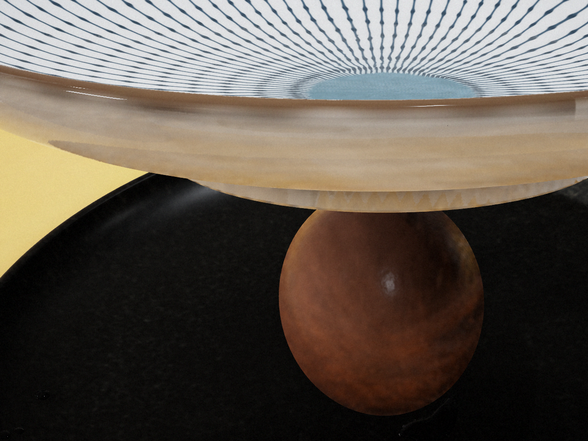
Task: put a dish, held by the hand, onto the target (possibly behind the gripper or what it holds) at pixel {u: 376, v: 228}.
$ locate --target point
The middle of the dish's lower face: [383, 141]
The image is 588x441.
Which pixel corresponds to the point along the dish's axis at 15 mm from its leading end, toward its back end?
[385, 65]
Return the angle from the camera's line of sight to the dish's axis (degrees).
73°
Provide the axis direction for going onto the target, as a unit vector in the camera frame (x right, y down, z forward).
[0.07, 0.81, 0.59]
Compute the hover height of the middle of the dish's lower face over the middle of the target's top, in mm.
20.6 mm
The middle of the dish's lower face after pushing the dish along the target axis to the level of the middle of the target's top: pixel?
[387, 227]
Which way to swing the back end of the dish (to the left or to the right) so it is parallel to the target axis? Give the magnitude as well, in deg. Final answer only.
left, 4°
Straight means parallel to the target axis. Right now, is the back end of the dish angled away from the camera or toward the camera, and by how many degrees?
Away from the camera, 16 degrees
